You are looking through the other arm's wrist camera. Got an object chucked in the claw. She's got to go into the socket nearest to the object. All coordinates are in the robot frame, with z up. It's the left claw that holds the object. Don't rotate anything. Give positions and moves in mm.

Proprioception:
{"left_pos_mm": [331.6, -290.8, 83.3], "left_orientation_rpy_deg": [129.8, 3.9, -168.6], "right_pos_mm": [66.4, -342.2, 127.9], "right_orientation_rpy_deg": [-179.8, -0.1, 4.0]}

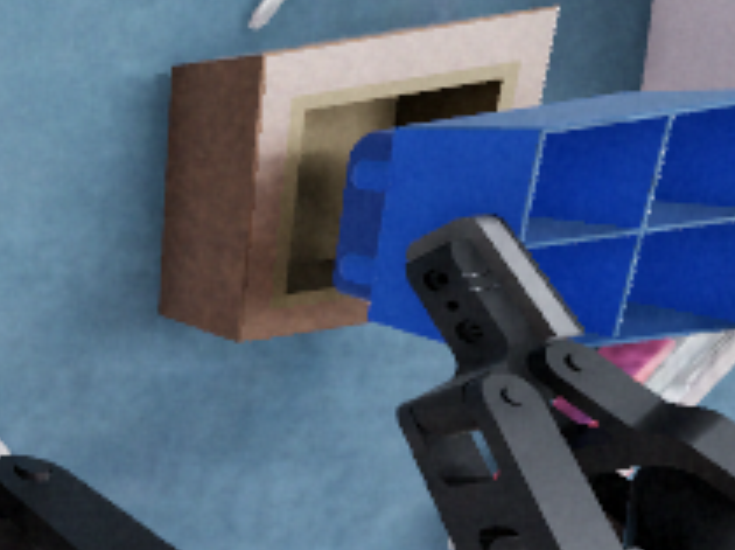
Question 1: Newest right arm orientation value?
[-179.8, -0.1, 4.0]
